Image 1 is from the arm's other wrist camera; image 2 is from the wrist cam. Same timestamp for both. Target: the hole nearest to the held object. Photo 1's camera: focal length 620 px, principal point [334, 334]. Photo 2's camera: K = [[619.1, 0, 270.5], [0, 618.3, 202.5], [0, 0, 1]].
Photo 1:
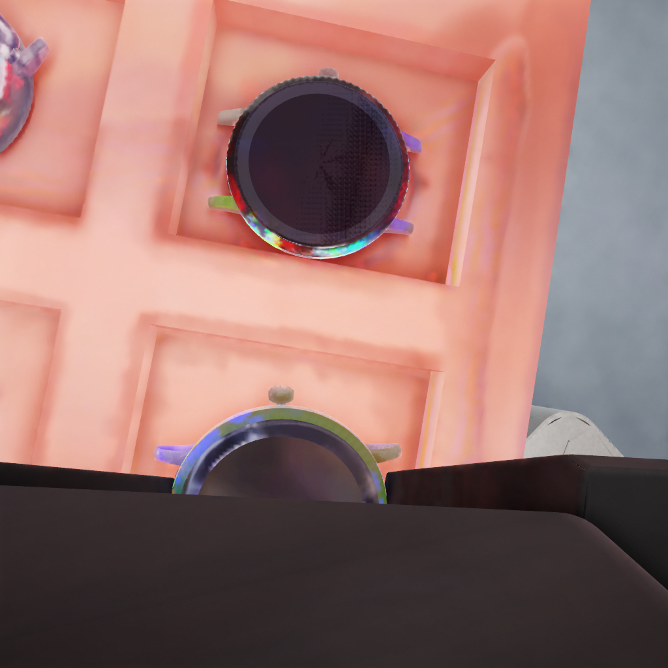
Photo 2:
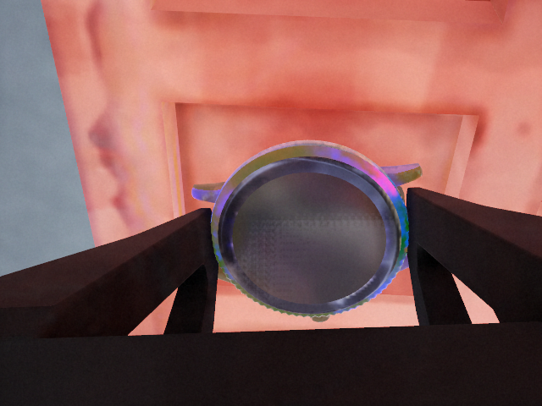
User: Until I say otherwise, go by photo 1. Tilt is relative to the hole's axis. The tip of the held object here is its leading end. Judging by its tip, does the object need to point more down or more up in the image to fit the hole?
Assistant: down
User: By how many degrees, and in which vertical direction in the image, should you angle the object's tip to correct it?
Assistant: 10.9° down
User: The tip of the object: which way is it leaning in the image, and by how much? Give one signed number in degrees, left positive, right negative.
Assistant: -1.7°
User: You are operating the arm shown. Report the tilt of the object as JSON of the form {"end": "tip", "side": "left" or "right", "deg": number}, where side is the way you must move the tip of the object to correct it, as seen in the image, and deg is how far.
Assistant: {"end": "tip", "side": "left", "deg": 1.7}
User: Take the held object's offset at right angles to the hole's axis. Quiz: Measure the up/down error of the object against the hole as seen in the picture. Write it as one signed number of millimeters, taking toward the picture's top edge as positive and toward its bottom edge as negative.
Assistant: -3.5 mm
